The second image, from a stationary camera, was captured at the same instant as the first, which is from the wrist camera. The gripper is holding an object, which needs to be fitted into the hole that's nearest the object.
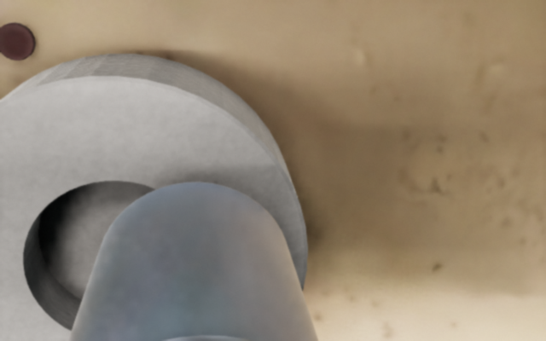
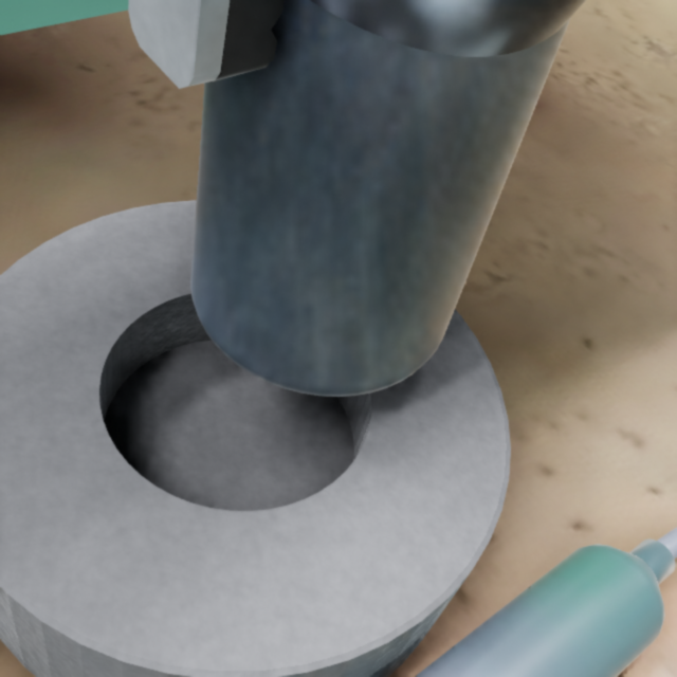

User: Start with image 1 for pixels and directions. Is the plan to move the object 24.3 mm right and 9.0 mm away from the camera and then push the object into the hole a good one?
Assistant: No. That move goes the wrong way. Swing the object's back end 2° away from the camera, pivoting on its leading end. Move the object 24.3 mm left and 9.0 mm away from the camera. Then guide it straight in.
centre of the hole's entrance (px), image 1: [118, 265]
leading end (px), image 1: [195, 266]
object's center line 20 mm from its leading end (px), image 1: [195, 298]
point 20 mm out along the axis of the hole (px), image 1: [109, 298]
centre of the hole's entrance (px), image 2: [239, 389]
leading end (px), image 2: [319, 301]
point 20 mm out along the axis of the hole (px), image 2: [249, 332]
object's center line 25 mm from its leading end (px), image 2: [337, 219]
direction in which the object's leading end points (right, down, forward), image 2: [-0.18, 0.66, 0.73]
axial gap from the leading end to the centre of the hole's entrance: 10.2 mm
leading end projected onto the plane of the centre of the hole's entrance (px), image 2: [311, 329]
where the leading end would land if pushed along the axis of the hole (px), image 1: [195, 251]
